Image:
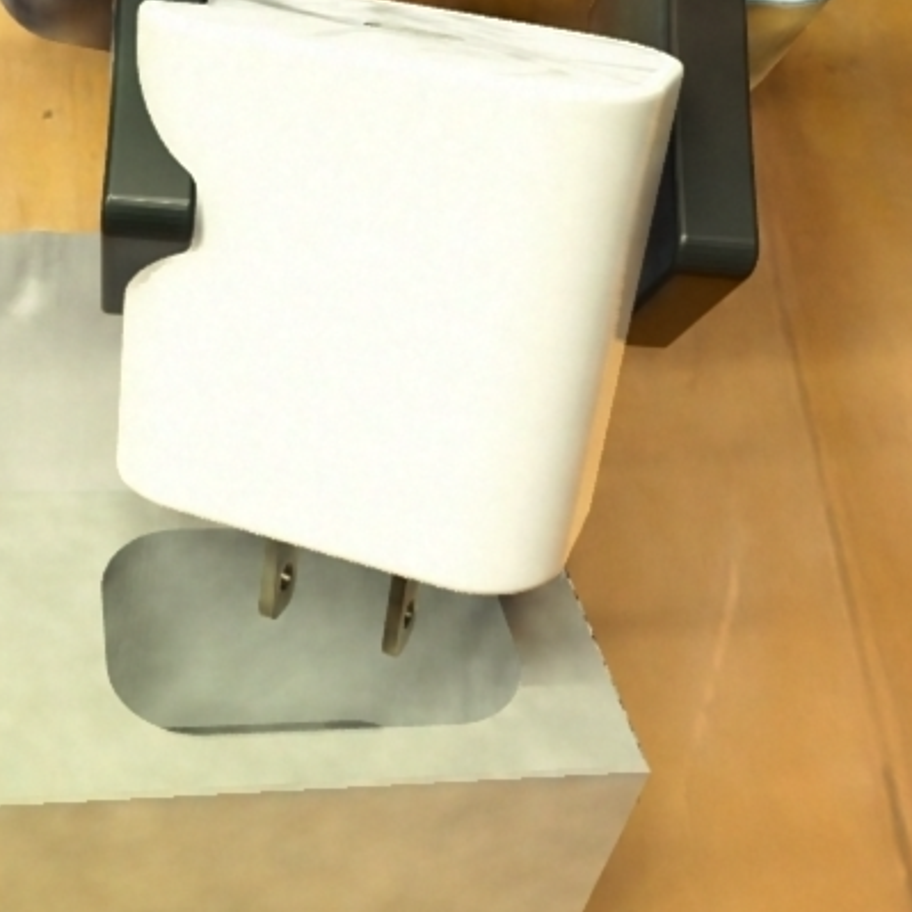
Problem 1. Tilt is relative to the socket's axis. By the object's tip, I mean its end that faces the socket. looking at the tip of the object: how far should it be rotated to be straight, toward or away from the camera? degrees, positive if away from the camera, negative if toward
+13°

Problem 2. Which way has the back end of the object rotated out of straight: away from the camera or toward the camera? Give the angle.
Away from the camera, 13°

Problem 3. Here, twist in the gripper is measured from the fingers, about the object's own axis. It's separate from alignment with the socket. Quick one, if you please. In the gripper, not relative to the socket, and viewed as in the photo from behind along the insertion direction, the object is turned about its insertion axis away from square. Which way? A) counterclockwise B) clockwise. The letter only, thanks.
B

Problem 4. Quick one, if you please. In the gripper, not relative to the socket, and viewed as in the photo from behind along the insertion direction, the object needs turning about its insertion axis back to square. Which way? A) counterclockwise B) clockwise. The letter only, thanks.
A

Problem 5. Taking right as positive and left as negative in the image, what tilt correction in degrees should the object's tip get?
-5°

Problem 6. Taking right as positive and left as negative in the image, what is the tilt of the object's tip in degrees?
5°

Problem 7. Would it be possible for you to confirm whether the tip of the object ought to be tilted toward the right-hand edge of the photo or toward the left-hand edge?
It ought to be tilted toward the left-hand edge.

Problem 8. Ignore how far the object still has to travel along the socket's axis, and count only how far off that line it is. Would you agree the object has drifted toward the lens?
Yes

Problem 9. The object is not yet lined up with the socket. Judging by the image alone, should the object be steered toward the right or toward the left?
Toward the left

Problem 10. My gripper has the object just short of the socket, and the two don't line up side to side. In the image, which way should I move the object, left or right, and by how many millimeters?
Left, 3 mm

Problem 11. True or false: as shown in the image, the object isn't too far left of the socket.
True

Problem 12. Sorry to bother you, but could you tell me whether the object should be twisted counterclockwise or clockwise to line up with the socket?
Counterclockwise
